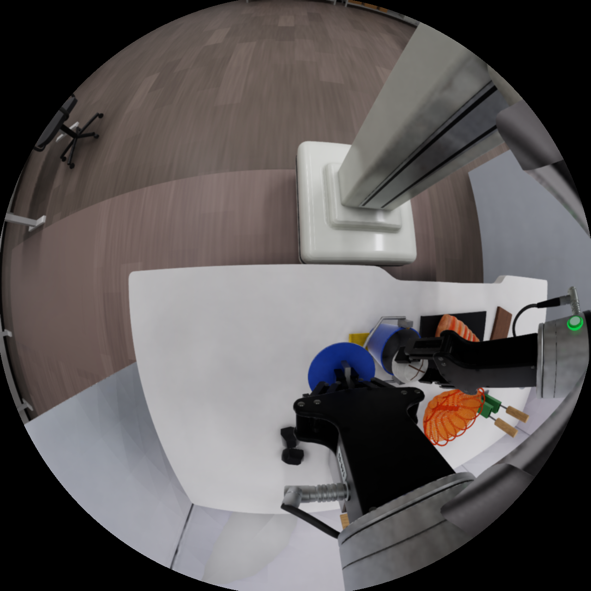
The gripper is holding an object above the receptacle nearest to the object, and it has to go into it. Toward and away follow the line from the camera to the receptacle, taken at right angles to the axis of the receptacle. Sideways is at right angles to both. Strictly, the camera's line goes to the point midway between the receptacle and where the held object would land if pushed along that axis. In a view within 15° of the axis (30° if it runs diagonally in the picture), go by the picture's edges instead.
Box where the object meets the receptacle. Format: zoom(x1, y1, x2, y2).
zoom(340, 300, 440, 400)
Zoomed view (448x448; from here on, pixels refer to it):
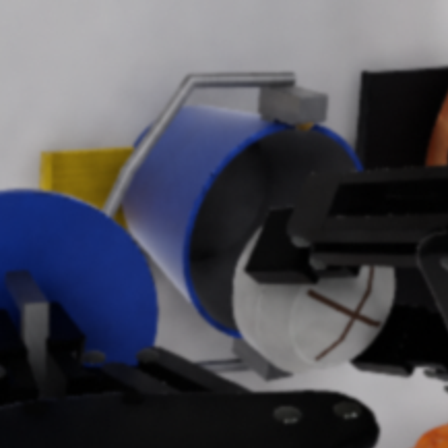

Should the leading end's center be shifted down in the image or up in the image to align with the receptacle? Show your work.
Leading end at (287, 269), receptacle at (281, 234)
Gap along the axis ≈ 9.6 mm
Pushed straight in, it lands at (270, 259)
Its miss has a component of 26.9 px down in the image
Scale that way ≈ 3.5 px/mm
Offset = 26.9 / 3.5 = 7.7 mm
So: up
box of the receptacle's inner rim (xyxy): [188, 129, 364, 333]
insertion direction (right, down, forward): [-0.06, -0.05, 1.00]
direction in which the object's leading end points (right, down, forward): [-0.06, -0.07, 1.00]
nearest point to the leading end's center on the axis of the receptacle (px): (299, 244)
